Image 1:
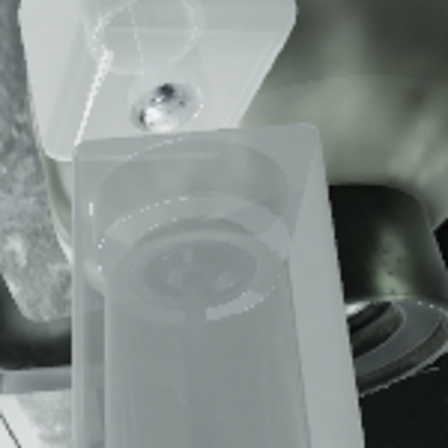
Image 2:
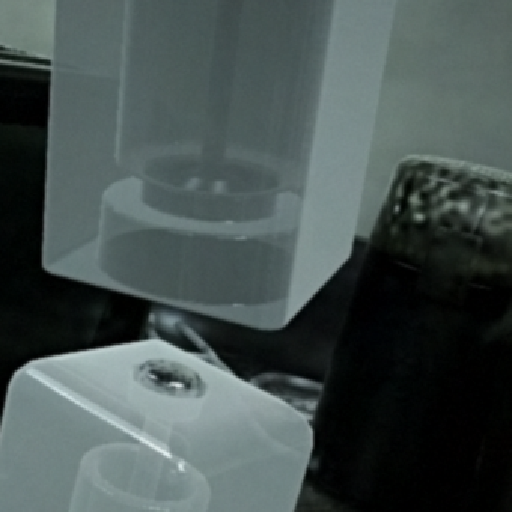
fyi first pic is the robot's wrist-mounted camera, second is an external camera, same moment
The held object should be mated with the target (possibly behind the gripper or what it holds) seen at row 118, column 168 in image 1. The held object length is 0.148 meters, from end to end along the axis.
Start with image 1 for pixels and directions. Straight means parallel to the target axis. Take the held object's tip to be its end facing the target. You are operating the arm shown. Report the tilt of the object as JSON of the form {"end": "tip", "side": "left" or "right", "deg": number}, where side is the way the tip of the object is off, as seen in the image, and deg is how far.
{"end": "tip", "side": "right", "deg": 8}

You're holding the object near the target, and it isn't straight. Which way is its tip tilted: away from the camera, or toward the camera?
away

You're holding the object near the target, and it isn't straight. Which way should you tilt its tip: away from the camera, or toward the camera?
toward

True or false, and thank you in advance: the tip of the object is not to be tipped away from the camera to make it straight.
True
